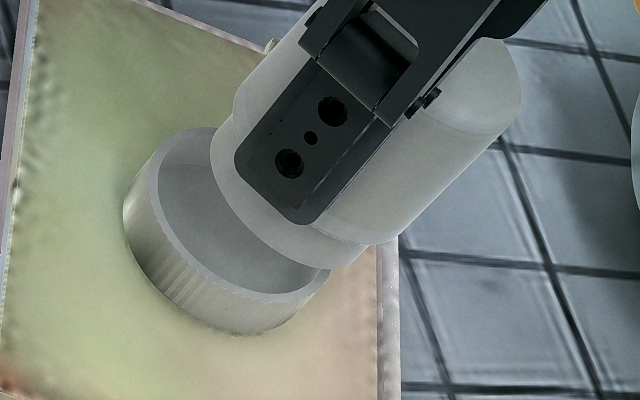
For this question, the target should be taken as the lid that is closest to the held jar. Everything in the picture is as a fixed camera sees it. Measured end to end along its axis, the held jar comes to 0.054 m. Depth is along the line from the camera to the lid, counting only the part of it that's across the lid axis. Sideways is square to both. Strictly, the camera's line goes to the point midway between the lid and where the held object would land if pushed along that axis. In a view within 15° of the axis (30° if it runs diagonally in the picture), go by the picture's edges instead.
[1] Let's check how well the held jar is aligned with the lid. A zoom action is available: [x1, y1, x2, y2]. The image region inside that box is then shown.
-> [50, 10, 440, 400]
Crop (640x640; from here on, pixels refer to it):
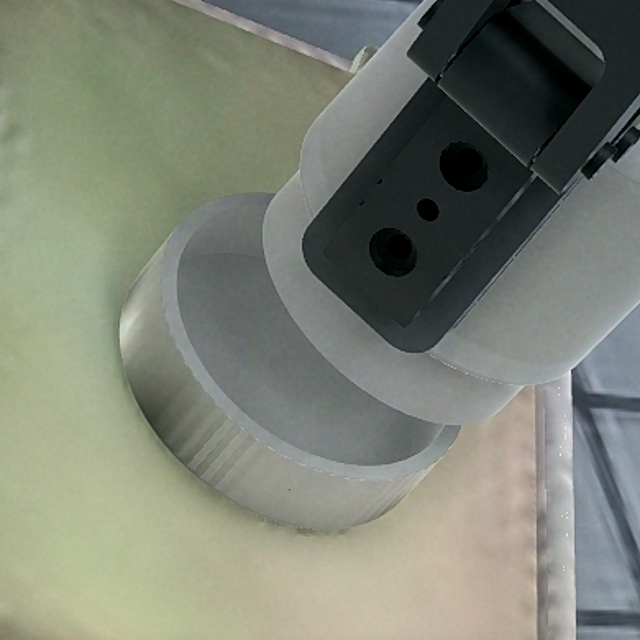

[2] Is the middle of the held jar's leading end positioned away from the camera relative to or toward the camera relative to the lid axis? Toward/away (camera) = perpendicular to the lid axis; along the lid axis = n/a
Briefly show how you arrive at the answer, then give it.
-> Bottom at [390, 299], lid at [317, 333]
Gap along the axis ≈ 4.8 mm
Pushed straight in, it lands at [373, 320]
Its miss has a component of 46.0 px away from the camera
Scale that way ≈ 4.9 px/mm
Offset = 46.0 / 4.9 = 9.4 mm
Answer: Away

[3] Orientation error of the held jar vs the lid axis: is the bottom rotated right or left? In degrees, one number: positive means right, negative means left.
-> -2

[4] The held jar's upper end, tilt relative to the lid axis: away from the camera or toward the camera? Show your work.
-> Bottom at [390, 299]
10 mm back along its center line: [434, 254]
If it were straight, that would be at [428, 256]
The difference has a component of 6.1 px away from the camera
At about 4.8 px/mm, that's 6.1 / 4.8 = 1.3 mm
Its upper end leans asin(1.3 / 10) = 7° that way, so its bottom points toward the camera
Answer: Away

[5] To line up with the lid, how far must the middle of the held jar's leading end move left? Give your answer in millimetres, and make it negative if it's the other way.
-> 4.5

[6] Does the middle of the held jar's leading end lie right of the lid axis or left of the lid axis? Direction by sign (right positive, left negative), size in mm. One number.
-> 4.5

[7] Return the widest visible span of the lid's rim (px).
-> 317

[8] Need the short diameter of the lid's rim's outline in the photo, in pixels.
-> 210

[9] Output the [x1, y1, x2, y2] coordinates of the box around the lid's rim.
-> [176, 203, 454, 466]

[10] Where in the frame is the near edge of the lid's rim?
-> [245, 415]

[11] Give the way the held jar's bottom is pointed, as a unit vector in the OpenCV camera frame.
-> [-0.59, 0.60, 0.54]

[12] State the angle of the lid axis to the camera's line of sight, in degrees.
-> 49
